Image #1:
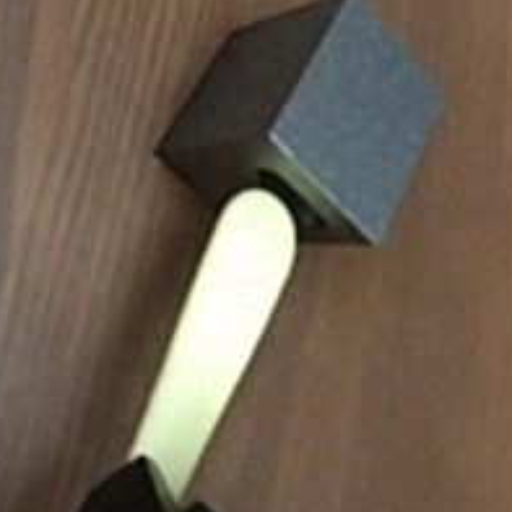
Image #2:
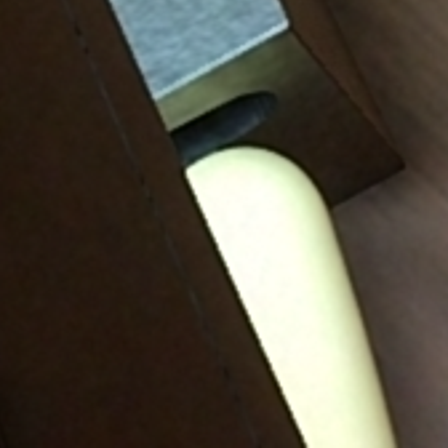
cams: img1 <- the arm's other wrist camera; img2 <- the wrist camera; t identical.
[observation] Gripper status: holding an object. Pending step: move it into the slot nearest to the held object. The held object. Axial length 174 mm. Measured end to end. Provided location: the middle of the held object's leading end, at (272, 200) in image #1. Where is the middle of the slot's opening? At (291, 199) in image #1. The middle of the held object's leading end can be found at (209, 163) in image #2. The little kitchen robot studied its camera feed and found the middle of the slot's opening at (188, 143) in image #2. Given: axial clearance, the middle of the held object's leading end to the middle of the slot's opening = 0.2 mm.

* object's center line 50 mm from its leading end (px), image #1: (194, 387)
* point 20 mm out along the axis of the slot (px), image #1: (254, 270)
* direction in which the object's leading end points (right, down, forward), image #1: [0.43, -0.70, 0.57]
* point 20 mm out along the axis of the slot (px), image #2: (248, 296)
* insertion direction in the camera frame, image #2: [-0.35, -0.71, 0.61]
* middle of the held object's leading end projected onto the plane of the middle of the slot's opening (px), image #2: (209, 162)
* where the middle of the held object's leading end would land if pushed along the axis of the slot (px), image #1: (273, 200)
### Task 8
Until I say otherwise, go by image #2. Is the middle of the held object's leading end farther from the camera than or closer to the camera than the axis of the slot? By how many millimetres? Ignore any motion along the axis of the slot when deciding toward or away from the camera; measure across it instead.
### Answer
farther, 6.4 mm
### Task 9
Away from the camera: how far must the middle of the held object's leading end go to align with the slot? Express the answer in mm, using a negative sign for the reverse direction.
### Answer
-6.4
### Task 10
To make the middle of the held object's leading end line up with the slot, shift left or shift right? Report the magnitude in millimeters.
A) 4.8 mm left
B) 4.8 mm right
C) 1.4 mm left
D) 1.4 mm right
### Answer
C
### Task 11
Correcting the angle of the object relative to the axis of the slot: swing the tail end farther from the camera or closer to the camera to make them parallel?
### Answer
farther
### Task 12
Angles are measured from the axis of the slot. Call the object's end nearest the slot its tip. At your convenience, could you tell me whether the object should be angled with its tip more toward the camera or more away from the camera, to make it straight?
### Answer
Toward
